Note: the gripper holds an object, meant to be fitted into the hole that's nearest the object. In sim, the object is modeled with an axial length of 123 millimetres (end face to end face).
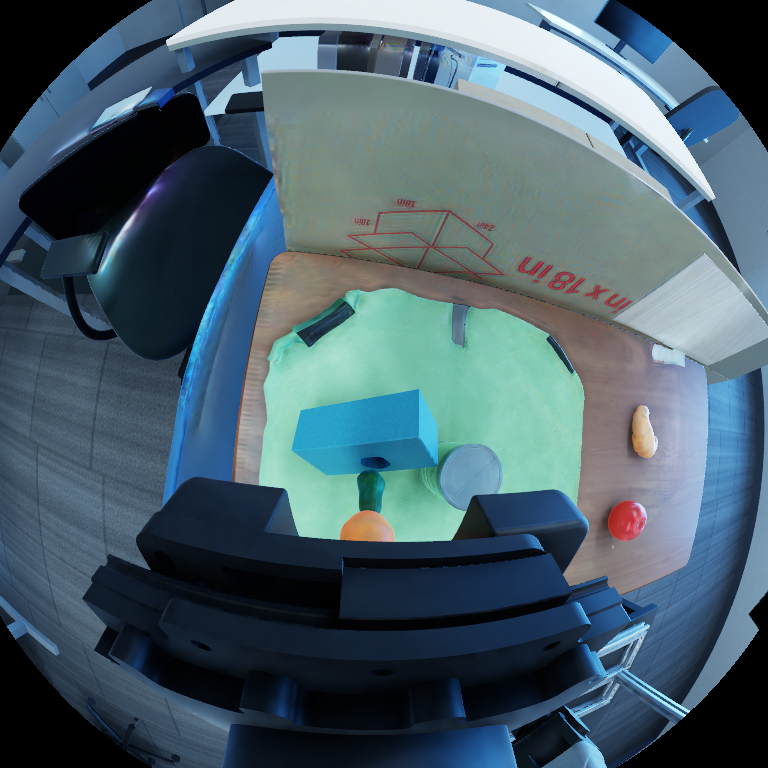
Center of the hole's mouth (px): x=375, y=462
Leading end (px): x=371, y=473
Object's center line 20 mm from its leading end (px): x=369, y=500
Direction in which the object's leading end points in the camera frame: [0.01, -0.57, 0.82]
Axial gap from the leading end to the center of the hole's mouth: 4.7 mm
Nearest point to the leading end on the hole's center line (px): x=374, y=470
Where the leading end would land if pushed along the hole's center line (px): x=371, y=466
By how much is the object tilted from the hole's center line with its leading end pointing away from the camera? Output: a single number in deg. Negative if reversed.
+18
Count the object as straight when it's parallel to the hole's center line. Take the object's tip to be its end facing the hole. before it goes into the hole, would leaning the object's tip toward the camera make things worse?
no
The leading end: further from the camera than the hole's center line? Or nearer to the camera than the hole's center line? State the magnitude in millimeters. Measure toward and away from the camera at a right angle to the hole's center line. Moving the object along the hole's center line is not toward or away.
Further, 6.4 mm
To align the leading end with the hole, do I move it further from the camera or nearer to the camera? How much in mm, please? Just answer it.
Nearer, 6.4 mm
